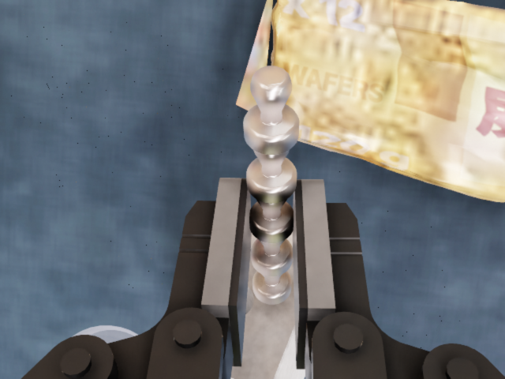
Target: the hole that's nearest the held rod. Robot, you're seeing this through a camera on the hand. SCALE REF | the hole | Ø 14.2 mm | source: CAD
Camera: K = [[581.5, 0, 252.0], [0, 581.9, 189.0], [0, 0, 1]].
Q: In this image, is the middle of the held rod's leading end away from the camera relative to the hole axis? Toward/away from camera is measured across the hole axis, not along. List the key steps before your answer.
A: Leading end at (272, 288), hole at (230, 299)
Gap along the axis ≈ 10.3 mm
Pushed straight in, it lands at (272, 309)
Its miss has a component of 11.9 px toward the camera
Scale that way ≈ 2.78 px/mm
Offset = 11.9 / 2.78 = 4.3 mm
Final answer: No
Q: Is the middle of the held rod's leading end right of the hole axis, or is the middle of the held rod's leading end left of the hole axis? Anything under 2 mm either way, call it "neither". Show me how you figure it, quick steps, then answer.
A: Leading end at (272, 288), hole at (230, 299)
Gap along the axis ≈ 10.3 mm
Pushed straight in, it lands at (272, 309)
Its miss has a component of 41.4 px right
Scale that way ≈ 3.33 px/mm
Offset = 41.4 / 3.33 = 12.4 mm
Final answer: Right
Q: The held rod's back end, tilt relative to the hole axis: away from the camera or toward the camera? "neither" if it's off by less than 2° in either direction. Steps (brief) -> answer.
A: If it were straight, the held rod would be seen about 37° from end-on
It's seen about 29° from end-on
Its back end leans 37 - 29 = 8° toward the camera, so its leading end points away from the camera
Final answer: Toward
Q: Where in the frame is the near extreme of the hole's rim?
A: (230, 319)
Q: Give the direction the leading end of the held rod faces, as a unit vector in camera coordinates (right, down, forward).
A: [0.03, 0.62, 0.79]
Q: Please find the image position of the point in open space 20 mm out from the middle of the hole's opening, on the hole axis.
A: (226, 257)
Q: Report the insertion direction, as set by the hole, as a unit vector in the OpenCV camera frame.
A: [0.03, 0.72, 0.69]
